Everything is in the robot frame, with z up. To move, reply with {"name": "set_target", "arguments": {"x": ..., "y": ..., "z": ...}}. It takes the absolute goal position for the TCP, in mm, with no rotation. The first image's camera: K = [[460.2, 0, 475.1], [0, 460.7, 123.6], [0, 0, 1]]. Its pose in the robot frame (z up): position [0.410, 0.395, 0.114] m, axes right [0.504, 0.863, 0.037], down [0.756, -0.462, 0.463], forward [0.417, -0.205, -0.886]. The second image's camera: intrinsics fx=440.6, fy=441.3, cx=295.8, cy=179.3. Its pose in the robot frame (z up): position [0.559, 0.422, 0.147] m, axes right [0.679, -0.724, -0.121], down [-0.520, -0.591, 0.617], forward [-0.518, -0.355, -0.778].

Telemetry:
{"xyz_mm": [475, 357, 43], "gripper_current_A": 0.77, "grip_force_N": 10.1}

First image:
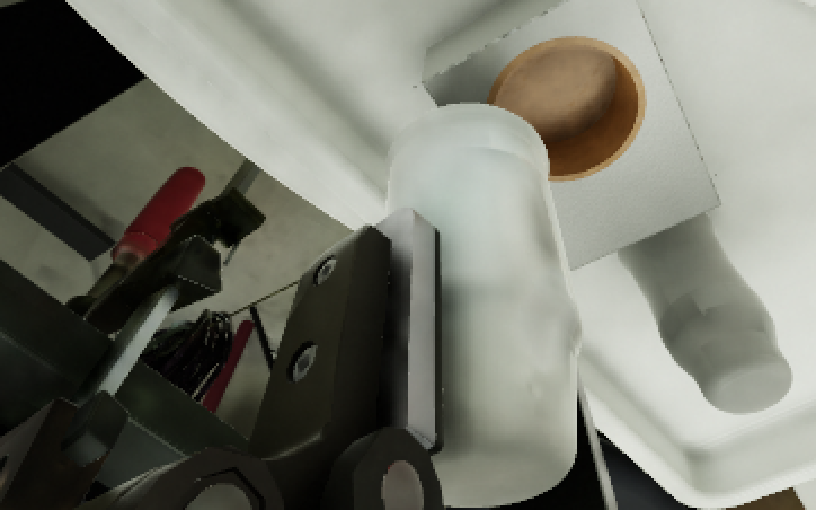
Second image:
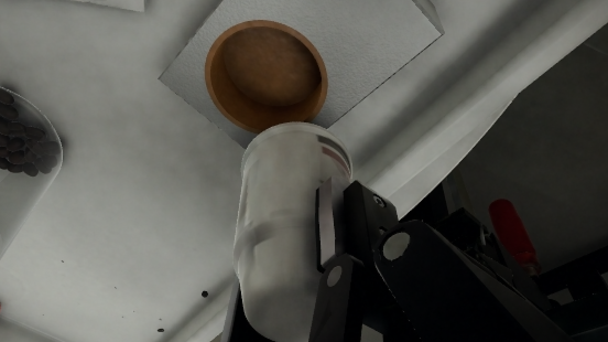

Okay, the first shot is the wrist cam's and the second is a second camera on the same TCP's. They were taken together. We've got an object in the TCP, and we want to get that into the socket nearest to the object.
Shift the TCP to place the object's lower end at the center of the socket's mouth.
{"name": "set_target", "arguments": {"x": 485, "y": 387, "z": 24}}
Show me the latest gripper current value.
0.77 A
